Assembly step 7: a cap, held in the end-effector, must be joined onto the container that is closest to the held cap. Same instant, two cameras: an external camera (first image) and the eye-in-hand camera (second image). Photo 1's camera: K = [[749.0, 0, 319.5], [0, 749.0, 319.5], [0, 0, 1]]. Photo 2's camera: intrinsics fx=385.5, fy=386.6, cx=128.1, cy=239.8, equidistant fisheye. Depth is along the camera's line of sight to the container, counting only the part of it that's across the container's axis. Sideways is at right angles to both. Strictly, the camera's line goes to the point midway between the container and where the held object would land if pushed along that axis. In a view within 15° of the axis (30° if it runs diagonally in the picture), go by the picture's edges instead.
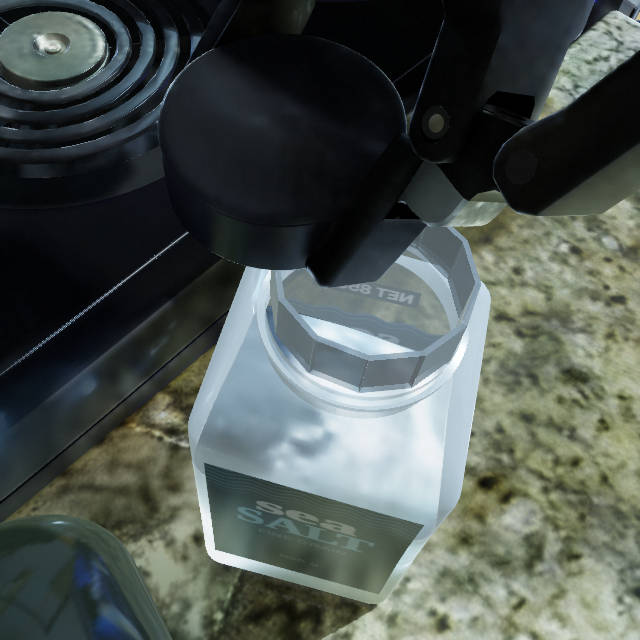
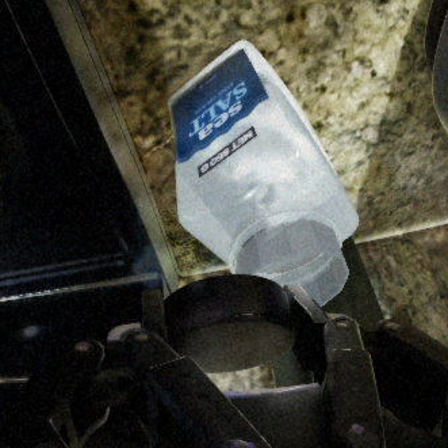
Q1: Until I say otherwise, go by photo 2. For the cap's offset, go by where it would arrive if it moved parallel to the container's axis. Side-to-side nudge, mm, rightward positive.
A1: 32 mm
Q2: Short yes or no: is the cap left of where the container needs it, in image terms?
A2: Yes
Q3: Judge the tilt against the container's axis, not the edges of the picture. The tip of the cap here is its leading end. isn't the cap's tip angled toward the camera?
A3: yes
